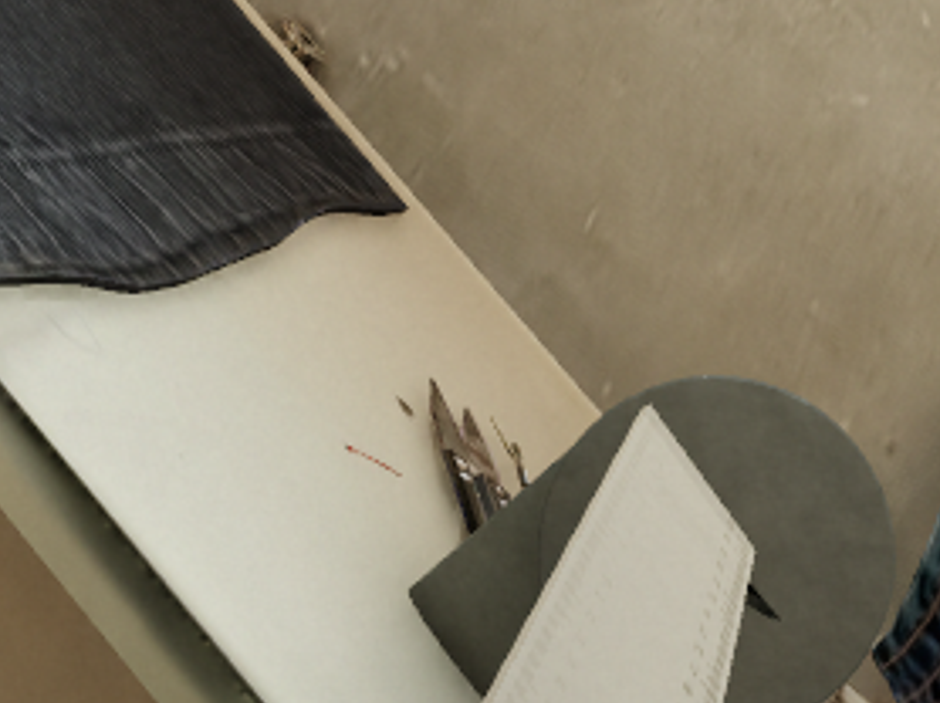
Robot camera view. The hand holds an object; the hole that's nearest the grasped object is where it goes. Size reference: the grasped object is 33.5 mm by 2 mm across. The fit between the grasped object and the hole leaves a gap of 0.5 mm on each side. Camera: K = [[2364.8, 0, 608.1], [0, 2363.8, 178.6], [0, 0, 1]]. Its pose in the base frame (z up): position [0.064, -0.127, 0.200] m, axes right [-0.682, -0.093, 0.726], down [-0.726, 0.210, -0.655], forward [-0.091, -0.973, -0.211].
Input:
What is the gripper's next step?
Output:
Swing the object's back end 4° right and 10° up in the image, pivoting on its leading end. Twist it 5° counterclockwise, as seen from its back end. Move the object 3.2 mm right and 15.0 mm down in the image. Then push it straight in.

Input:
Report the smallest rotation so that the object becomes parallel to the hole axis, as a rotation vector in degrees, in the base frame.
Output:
[10, -1, -4]

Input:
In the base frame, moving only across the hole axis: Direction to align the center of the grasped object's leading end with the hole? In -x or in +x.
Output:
-x

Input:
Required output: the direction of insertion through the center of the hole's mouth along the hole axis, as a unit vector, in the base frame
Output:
[-0.18, -0.96, -0.23]

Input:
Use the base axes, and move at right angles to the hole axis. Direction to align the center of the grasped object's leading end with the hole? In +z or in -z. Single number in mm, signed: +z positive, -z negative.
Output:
-7.2
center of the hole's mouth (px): [715, 555]
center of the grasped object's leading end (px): [698, 480]
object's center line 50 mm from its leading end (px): [675, 544]
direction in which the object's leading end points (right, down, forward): [0.11, -0.09, 0.99]
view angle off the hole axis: 4°
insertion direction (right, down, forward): [0.04, 0.08, 1.00]

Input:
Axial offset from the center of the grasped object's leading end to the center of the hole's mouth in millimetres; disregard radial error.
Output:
Can't tell exactly when looking along the axis: probably 3 to 50 mm. A look from the side would settle it.
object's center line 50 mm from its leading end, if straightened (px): [697, 493]
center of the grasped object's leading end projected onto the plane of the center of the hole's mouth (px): [698, 476]
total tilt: 11°
